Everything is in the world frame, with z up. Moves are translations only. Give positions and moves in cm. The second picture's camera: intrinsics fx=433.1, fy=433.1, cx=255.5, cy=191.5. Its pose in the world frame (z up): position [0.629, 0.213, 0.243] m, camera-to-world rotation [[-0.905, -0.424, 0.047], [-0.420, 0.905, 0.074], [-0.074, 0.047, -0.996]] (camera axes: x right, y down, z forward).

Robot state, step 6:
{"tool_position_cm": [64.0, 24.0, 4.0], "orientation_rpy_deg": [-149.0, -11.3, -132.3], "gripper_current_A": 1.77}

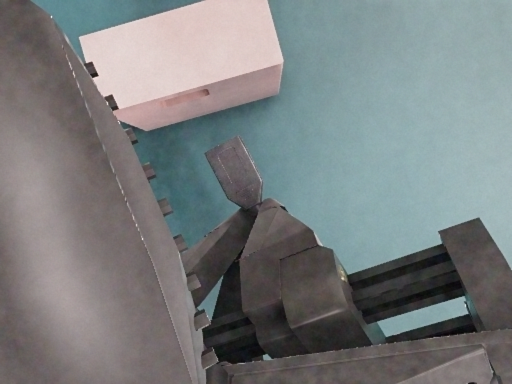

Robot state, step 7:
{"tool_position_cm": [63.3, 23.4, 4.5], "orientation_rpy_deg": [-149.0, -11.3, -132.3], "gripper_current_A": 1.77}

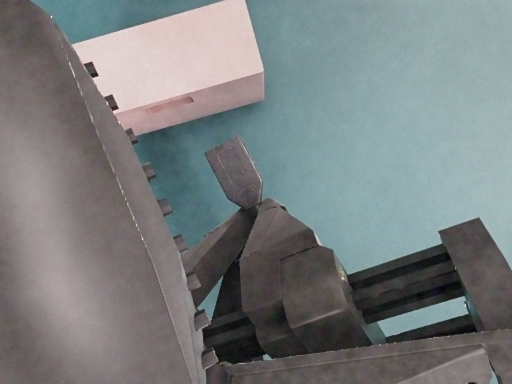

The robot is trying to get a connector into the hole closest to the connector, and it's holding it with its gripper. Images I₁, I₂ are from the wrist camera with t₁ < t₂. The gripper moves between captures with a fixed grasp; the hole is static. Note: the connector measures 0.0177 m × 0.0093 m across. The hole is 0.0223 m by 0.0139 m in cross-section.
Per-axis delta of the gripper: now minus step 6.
[-0.7, -0.6, 0.5]
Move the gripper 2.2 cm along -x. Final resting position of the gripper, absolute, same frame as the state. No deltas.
[61.1, 23.4, 4.5]
